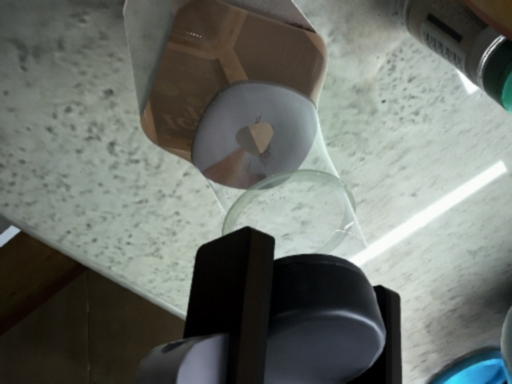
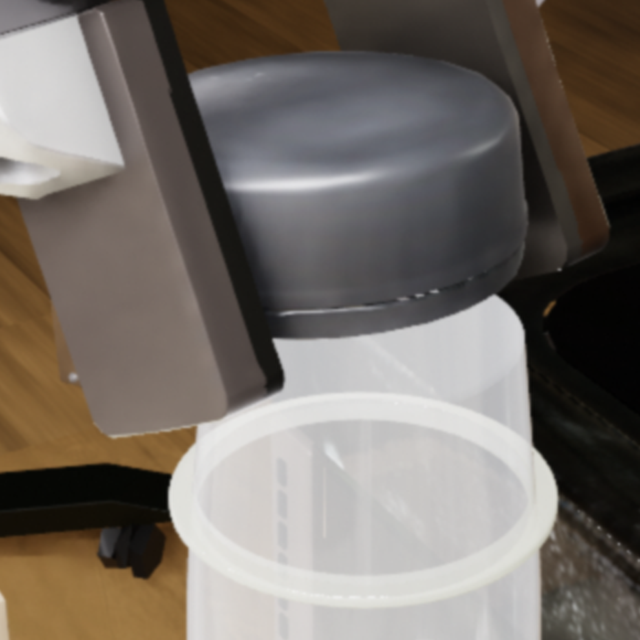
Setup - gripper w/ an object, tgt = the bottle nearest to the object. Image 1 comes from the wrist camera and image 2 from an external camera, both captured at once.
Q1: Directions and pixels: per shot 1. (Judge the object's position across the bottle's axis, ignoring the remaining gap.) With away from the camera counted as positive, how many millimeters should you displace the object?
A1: -2.8 mm

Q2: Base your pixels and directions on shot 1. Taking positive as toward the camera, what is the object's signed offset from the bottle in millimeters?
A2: -2.8 mm

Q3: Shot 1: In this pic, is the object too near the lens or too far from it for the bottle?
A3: Too far

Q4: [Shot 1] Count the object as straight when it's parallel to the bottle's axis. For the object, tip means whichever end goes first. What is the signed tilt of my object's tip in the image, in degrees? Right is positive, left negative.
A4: 6°

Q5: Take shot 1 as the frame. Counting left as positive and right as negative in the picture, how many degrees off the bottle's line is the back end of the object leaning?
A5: 6°

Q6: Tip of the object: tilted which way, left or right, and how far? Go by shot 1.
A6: 6° to the right

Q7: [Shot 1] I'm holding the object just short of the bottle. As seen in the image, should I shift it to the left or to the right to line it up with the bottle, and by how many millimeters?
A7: To the right, 7.7 mm

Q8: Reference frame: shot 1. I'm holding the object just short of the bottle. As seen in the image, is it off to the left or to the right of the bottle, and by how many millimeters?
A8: To the left, 7.7 mm

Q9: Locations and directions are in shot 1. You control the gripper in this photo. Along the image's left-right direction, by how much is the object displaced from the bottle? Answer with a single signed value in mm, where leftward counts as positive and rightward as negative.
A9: +7.7 mm
